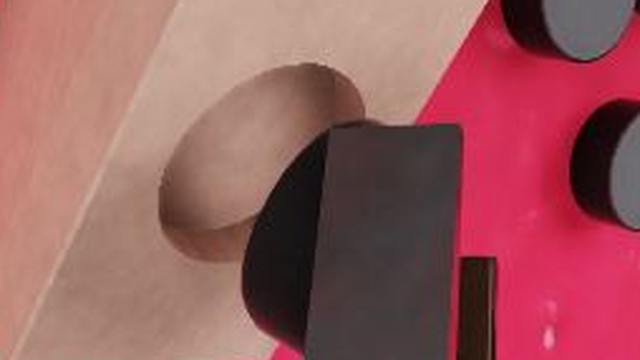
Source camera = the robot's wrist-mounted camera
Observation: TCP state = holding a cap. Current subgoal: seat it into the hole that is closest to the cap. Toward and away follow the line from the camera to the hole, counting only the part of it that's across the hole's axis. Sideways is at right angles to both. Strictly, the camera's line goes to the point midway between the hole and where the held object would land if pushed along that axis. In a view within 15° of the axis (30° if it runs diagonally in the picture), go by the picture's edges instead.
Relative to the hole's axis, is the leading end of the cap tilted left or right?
left
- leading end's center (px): (316, 223)
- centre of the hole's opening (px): (267, 169)
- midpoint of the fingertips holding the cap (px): (424, 211)
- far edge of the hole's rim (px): (313, 220)
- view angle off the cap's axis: 64 degrees
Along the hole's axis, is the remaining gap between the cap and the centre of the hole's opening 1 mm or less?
no
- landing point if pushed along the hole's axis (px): (266, 168)
